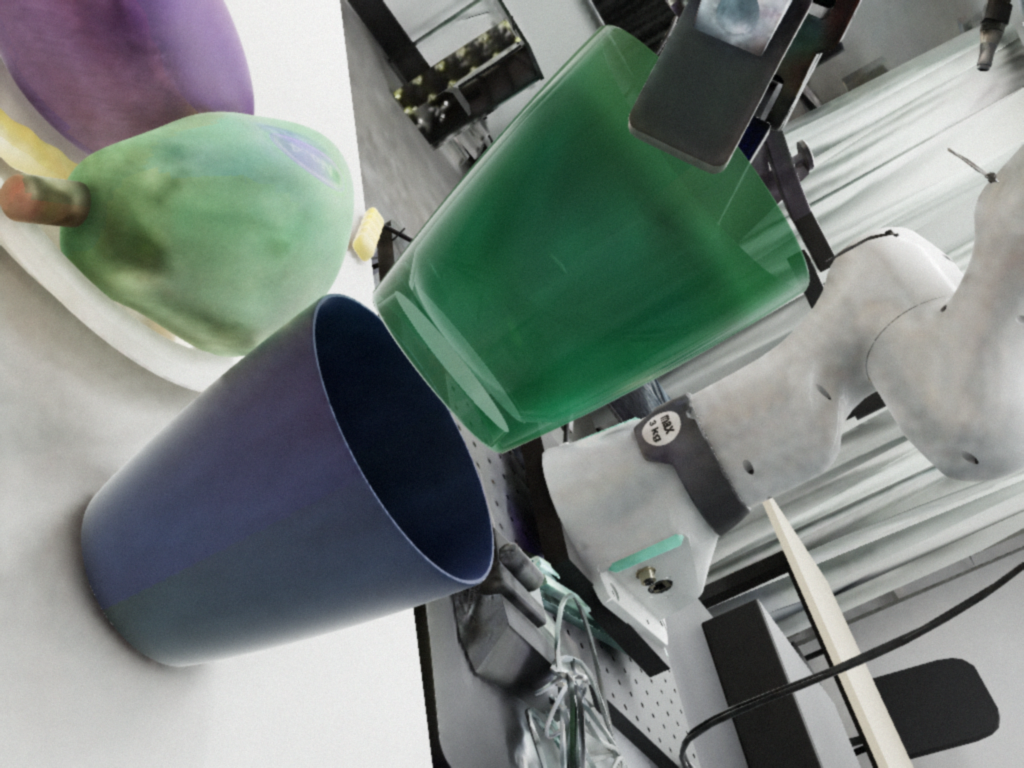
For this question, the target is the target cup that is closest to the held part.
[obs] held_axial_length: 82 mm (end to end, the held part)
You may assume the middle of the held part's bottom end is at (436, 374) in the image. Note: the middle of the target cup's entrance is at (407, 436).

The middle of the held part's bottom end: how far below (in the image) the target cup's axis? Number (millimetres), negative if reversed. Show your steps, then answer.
Leading end at (436, 374), target cup at (407, 436)
Gap along the axis ≈ 11.6 mm
Pushed straight in, it lands at (397, 395)
Its miss has a component of 40.5 px up in the image
Scale that way ≈ 4.07 px/mm
Offset = 40.5 / 4.07 = 10.0 mm
Answer: -10.0
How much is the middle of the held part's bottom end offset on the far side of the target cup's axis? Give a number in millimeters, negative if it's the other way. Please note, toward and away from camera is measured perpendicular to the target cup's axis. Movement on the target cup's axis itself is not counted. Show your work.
Leading end at (436, 374), target cup at (407, 436)
Gap along the axis ≈ 11.6 mm
Pushed straight in, it lands at (397, 395)
Its miss has a component of 9.9 px away from the camera
Scale that way ≈ 1.4 px/mm
Offset = 9.9 / 1.4 = 7.1 mm
Answer: 7.1
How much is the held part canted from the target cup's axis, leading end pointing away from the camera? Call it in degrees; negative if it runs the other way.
-10
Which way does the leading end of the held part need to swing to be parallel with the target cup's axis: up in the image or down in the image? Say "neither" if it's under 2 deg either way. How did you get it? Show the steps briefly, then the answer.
Leading end at (436, 374)
50 mm back along its center line: (596, 246)
If it were straight, that would be at (615, 276)
The difference has a component of 36.6 px up in the image
At about 4.19 px/mm, that's 36.6 / 4.19 = 8.7 mm
Its rear end leans asin(8.7 / 50) = 10° that way, so its leading end points down in the image
Answer: Up
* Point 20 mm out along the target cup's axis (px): (477, 398)
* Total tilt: 14 deg
